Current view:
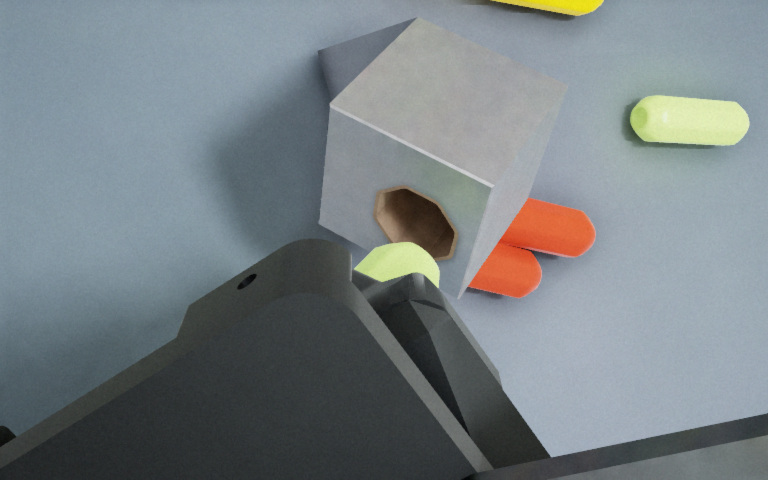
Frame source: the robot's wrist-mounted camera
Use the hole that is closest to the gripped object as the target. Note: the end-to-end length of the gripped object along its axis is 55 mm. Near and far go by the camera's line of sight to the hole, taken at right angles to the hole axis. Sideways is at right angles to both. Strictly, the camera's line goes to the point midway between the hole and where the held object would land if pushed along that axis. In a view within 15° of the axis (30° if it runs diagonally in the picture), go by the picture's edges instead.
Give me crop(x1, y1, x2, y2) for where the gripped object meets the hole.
crop(340, 90, 600, 350)
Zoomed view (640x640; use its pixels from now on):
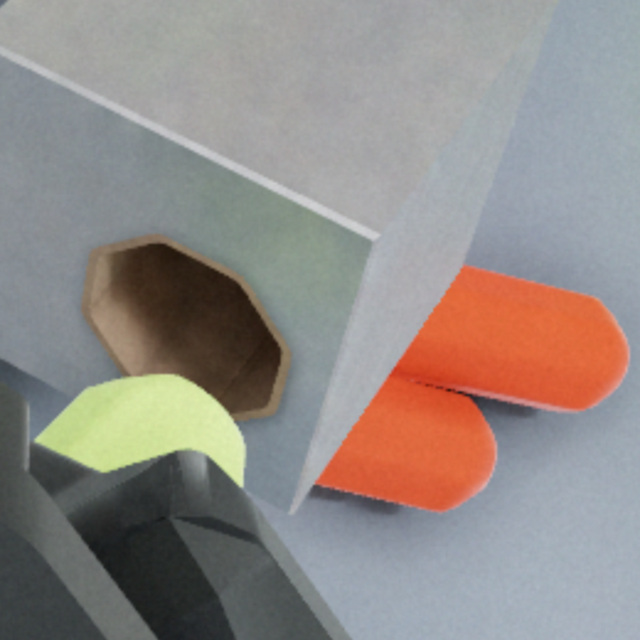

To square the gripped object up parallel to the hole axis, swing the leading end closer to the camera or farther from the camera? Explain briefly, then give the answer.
If it were straight, the gripped object would be seen about 53° from end-on
It's seen about 65° from end-on
Its back end leans 65 - 53 = 12° farther from the camera, so its leading end points closer to the camera
Answer: farther

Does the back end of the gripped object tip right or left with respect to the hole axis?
left

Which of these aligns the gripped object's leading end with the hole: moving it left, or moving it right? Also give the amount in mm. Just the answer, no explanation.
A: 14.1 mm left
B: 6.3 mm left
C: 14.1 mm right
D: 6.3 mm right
B

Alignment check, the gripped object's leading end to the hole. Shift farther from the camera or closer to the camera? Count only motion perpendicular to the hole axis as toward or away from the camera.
farther

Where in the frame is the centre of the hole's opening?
(183, 332)

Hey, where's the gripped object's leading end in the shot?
(199, 417)

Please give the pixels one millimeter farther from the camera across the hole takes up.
6.3

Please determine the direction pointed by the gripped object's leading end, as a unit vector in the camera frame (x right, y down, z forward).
[0.65, -0.65, 0.40]

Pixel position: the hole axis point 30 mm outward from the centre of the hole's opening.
(24, 532)

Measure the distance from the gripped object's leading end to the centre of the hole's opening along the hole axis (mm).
13.1

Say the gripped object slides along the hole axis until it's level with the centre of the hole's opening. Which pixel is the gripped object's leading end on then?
(265, 331)
